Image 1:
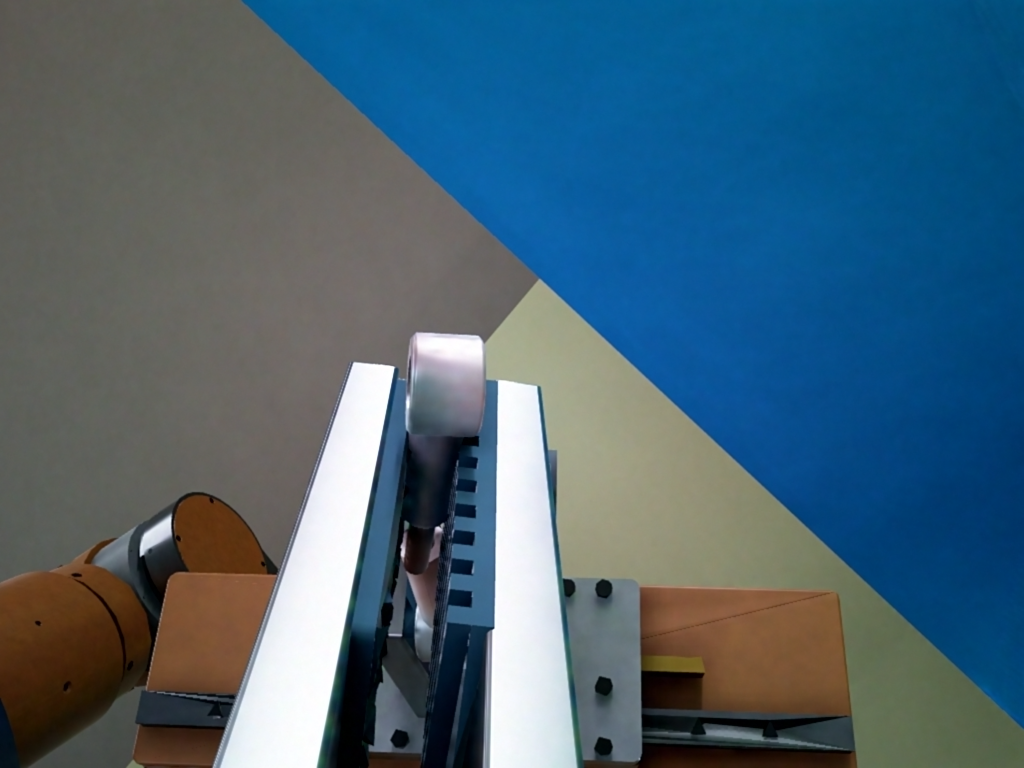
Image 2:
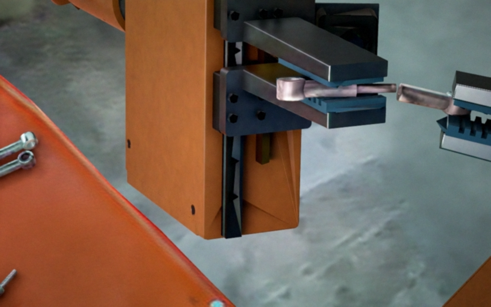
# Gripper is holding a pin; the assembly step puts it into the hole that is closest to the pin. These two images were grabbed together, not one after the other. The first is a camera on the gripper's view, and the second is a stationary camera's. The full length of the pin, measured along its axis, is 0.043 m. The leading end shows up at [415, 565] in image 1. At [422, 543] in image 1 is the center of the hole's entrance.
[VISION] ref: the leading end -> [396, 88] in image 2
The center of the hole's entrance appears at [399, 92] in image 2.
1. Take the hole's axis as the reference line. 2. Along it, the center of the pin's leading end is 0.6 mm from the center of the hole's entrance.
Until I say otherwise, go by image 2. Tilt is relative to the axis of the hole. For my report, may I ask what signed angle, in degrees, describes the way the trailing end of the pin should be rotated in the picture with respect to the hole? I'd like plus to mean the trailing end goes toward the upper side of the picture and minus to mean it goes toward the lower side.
+11°
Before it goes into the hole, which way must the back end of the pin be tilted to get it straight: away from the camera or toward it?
The back end must be tilted 3° toward the camera.
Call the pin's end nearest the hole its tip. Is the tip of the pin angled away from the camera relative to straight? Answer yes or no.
no
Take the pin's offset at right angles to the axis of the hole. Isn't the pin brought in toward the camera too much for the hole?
No
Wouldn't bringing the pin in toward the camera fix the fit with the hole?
Yes
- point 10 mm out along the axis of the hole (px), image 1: [413, 501]
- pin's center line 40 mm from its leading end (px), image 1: [446, 371]
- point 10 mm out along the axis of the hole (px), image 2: [372, 87]
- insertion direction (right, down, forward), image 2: [0.97, 0.17, 0.14]
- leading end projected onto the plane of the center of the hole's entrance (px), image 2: [398, 88]
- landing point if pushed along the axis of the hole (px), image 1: [416, 567]
